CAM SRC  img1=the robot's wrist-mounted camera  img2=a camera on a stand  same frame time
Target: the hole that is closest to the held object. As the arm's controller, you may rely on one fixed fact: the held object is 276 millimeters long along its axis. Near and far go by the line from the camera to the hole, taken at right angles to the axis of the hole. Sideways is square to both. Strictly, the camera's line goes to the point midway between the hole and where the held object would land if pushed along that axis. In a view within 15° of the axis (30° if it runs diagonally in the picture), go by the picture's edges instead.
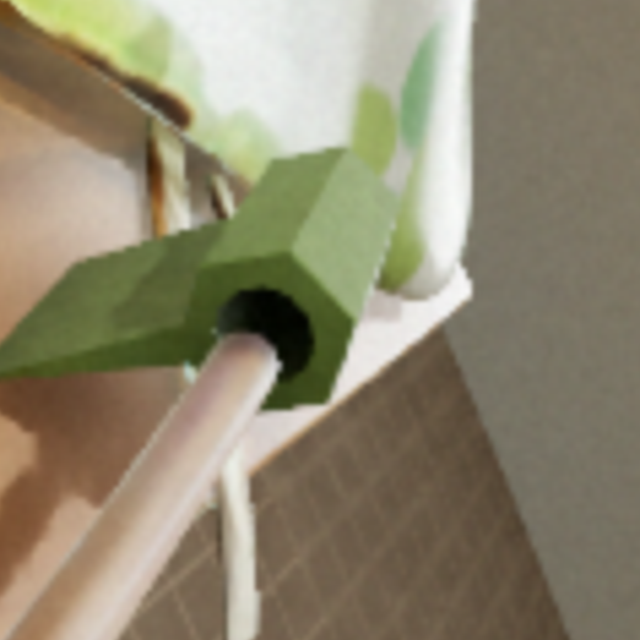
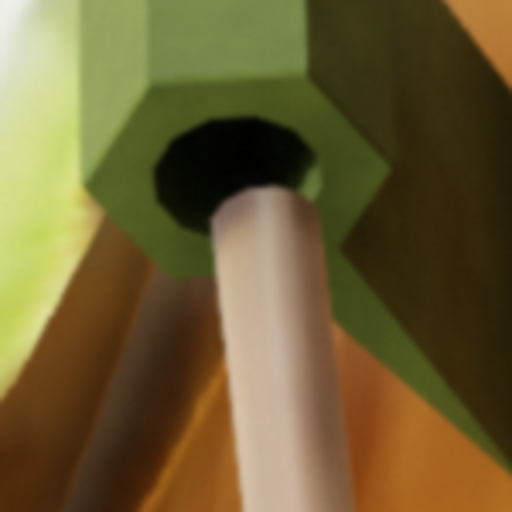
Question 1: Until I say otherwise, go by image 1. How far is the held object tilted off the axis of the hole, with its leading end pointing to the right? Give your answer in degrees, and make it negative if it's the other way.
3

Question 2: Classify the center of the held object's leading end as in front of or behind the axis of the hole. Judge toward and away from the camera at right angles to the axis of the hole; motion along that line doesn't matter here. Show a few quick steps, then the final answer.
Image 1: leading end at (247, 361), hole at (263, 336)
Image 2: leading end at (265, 220), hole at (237, 178)
Let g be the gap along the axis, d the offset away from image 1's camera, and s the offset to the right in image 1
s ≈ -0.5 mm
In image 1 it looks 3.9 mm out along the axis: 0.44 g + 0.9 d = 3.9
In image 2 it looks 3.5 mm out along the axis: 0.69 g + 0.09 d - 0.72 s = 3.5
Solving: g = 4.3 mm, d = 2.3 mm
Final answer: behind

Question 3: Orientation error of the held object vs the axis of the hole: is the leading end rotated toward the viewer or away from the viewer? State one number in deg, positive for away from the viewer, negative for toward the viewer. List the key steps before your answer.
If it were straight, the held object would be seen about 27° from end-on
It's seen about 31° from end-on
Its back end leans 31 - 27 = 4° away from the viewer, so its leading end points toward the viewer
Final answer: -4
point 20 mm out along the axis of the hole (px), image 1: (230, 399)
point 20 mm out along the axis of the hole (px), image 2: (241, 348)
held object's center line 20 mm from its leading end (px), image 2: (284, 401)
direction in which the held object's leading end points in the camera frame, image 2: [-0.10, -0.70, 0.71]
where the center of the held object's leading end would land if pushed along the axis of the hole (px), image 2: (264, 184)
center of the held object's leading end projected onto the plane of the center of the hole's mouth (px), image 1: (253, 348)

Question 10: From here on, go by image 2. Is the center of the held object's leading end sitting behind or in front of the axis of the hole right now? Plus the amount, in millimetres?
behind, 0.7 mm

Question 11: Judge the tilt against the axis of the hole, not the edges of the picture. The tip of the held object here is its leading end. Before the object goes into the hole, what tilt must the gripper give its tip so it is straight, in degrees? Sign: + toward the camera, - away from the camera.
-3°
